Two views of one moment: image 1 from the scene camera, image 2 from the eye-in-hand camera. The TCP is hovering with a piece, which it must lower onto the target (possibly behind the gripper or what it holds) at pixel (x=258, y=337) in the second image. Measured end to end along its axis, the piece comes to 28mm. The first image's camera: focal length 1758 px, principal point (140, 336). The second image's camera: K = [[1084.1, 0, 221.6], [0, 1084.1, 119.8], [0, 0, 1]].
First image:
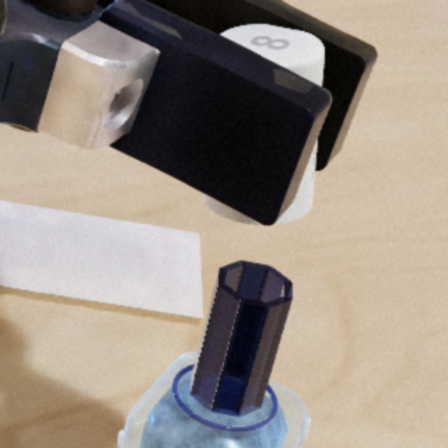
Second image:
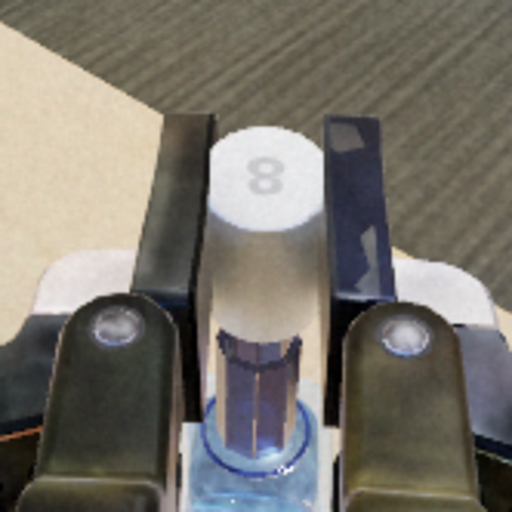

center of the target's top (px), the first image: (256, 283)
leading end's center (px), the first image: (257, 200)
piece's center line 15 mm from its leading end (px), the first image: (264, 116)
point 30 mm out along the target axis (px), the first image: (297, 129)
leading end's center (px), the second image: (263, 289)
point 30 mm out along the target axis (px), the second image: (264, 202)
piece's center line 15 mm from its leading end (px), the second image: (265, 231)
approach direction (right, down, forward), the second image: [0.00, 0.76, 0.65]
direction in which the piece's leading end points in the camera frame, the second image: [0.02, 0.64, 0.77]
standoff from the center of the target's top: 15.3 mm
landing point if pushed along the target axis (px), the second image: (260, 354)
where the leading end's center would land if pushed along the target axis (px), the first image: (237, 277)
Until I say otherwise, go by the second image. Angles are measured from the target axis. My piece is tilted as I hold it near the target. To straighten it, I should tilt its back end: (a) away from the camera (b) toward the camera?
a
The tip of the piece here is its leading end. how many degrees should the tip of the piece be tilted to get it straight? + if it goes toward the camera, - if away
+10°
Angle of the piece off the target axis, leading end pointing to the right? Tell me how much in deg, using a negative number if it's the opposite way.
+1
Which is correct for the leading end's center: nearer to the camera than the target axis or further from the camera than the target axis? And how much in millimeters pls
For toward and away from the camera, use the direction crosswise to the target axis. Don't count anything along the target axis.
3.2 mm nearer
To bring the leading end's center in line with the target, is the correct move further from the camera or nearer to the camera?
further
